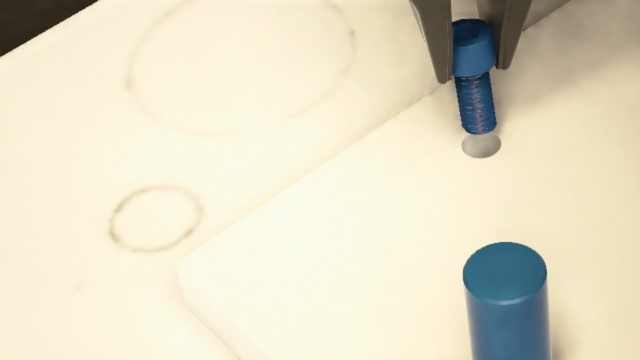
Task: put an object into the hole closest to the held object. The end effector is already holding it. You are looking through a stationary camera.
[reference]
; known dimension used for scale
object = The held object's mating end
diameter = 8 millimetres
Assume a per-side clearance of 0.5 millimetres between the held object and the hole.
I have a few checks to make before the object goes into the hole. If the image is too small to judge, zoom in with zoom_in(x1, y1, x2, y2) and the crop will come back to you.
zoom_in(390, 0, 600, 210)
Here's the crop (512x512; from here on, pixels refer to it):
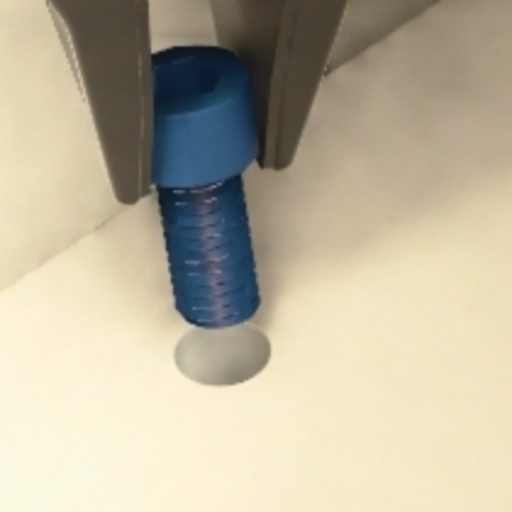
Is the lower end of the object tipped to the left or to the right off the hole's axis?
Right
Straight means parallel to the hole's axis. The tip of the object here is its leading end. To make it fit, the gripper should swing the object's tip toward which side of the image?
Left
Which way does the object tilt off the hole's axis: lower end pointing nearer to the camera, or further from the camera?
Nearer
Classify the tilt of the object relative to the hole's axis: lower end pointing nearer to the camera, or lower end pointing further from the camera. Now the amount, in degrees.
10° nearer
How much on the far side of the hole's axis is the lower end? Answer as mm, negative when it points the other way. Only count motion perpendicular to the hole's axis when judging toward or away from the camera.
0
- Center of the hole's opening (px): (222, 351)
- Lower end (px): (218, 305)
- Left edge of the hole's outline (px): (174, 356)
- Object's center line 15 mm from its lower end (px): (197, 172)
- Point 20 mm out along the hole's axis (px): (207, 196)
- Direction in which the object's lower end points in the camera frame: [0.18, 0.81, 0.56]
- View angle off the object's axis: 57°
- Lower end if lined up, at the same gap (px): (217, 303)
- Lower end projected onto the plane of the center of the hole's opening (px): (222, 353)
